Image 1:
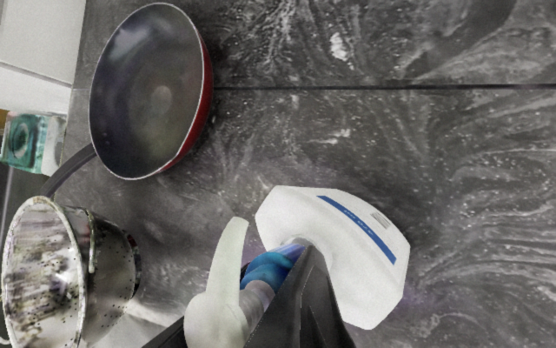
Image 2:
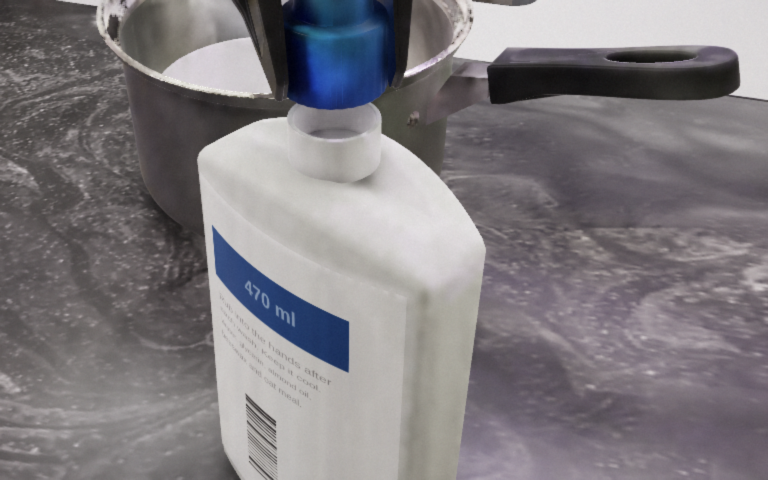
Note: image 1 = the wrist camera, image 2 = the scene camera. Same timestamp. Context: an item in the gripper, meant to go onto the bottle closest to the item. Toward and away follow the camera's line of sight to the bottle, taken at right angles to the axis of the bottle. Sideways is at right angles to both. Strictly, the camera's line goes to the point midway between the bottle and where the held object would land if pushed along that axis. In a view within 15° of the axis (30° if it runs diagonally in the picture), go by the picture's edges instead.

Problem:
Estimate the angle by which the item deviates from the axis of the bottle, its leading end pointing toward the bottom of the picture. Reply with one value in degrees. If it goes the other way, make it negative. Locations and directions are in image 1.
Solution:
-0.5
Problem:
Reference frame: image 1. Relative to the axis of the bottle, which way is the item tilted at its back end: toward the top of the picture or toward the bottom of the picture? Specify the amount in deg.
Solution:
0.5 deg down
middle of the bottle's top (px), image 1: (299, 260)
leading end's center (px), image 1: (294, 275)
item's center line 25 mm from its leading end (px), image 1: (268, 292)
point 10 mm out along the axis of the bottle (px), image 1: (290, 265)
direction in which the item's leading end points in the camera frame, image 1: [0.46, 0.06, 0.88]
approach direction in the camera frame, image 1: [0.47, 0.07, 0.88]
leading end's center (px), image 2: (333, 84)
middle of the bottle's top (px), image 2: (334, 116)
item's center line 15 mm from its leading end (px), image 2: (332, 34)
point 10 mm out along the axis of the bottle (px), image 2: (334, 84)
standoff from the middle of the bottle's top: 7 mm
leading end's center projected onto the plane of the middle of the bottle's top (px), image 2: (333, 107)
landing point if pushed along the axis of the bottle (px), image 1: (300, 271)
